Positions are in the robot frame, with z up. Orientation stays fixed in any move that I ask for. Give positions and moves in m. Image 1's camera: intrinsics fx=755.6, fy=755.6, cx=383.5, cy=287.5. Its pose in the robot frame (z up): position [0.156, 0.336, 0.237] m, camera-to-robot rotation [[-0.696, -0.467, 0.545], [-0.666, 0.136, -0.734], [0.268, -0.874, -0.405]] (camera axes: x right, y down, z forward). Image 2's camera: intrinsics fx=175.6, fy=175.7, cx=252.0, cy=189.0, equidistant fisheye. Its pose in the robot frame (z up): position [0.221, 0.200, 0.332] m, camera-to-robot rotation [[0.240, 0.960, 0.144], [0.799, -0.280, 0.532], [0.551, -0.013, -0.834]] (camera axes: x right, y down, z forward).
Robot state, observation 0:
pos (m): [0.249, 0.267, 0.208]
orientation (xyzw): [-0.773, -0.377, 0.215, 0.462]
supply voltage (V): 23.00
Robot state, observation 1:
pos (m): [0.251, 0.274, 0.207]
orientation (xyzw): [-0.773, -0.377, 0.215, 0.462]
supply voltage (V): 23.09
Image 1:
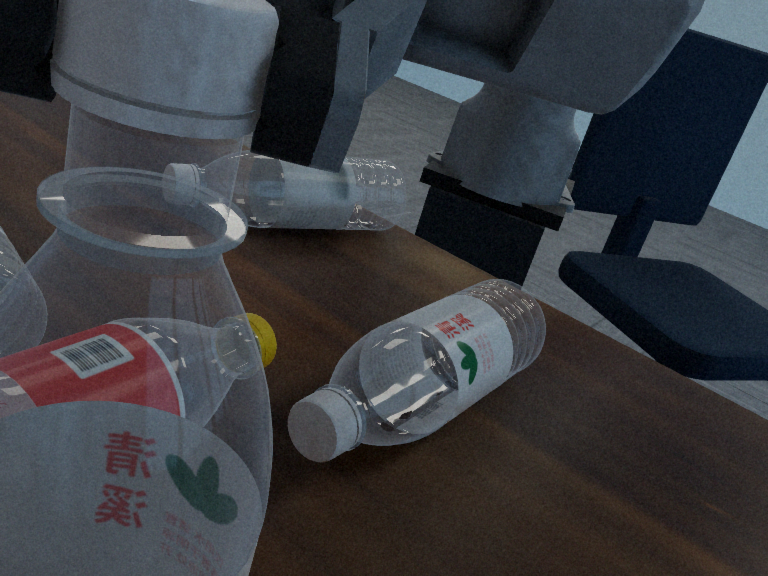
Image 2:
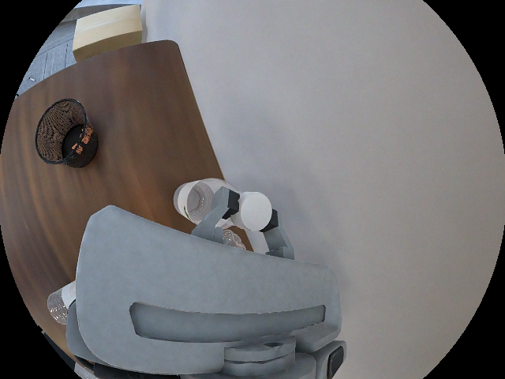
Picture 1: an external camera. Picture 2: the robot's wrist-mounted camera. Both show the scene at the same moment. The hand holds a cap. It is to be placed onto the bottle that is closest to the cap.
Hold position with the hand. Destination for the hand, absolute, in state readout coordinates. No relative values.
[0.251, 0.274, 0.207]
